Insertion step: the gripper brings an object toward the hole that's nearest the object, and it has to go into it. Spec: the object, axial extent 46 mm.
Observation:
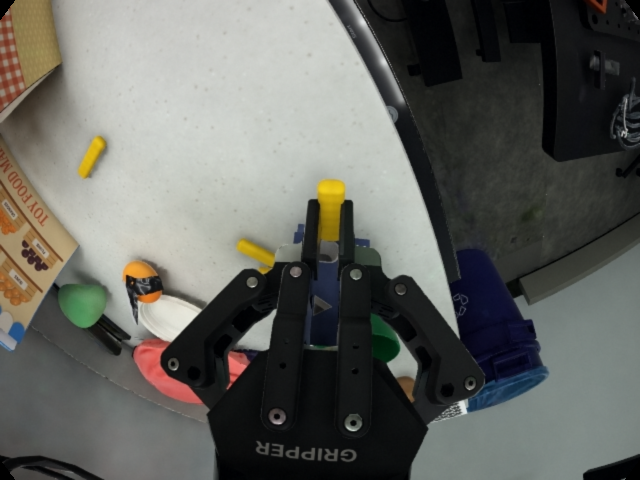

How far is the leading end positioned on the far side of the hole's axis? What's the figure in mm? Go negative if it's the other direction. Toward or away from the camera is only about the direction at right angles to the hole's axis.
8.8
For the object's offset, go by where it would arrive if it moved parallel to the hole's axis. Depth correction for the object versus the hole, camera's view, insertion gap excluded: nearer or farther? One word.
nearer
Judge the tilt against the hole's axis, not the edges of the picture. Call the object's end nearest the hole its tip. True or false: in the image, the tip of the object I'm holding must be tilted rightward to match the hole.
False
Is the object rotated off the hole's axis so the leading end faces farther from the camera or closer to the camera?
closer
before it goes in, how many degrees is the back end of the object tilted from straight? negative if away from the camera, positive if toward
-10.9°
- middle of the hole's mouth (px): (324, 251)
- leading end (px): (330, 236)
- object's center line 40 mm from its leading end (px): (331, 191)
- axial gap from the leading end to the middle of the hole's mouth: 3.7 mm
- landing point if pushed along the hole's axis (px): (329, 238)
